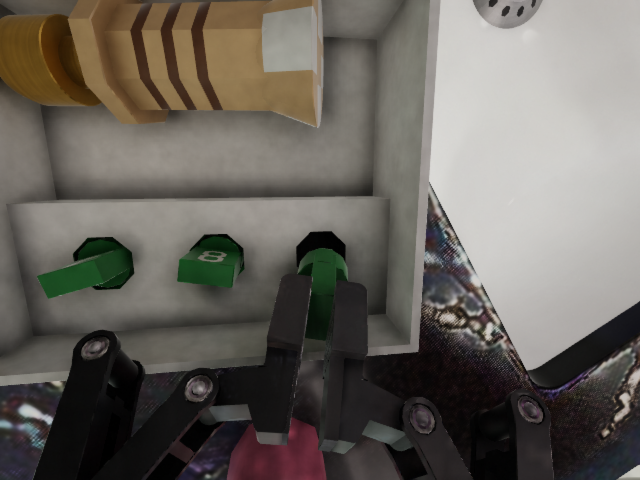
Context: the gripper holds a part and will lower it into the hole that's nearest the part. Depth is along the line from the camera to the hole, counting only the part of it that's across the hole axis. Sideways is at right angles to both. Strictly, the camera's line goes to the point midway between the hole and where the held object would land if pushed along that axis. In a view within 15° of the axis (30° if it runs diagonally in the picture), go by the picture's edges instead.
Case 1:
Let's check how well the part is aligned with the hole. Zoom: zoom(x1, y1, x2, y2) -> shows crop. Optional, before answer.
zoom(250, 180, 400, 330)
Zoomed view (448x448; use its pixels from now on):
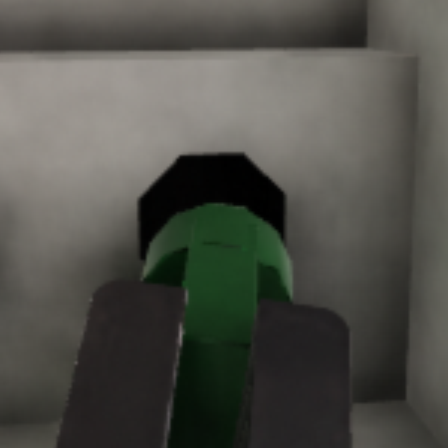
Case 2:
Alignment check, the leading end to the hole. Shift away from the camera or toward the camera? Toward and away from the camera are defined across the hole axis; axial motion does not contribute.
toward
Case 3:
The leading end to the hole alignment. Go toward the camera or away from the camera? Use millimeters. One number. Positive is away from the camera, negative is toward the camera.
-2.4
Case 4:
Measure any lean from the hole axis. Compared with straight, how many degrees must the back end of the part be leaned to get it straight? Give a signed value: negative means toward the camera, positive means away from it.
-8°
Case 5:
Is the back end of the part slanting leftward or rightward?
It slants leftward.
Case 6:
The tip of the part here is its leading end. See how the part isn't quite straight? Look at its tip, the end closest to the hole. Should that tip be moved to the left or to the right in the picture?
Left
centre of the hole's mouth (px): [213, 227]
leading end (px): [219, 257]
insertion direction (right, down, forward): [-0.13, -0.19, 0.97]
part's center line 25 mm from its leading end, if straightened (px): [258, 335]
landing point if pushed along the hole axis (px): [214, 247]
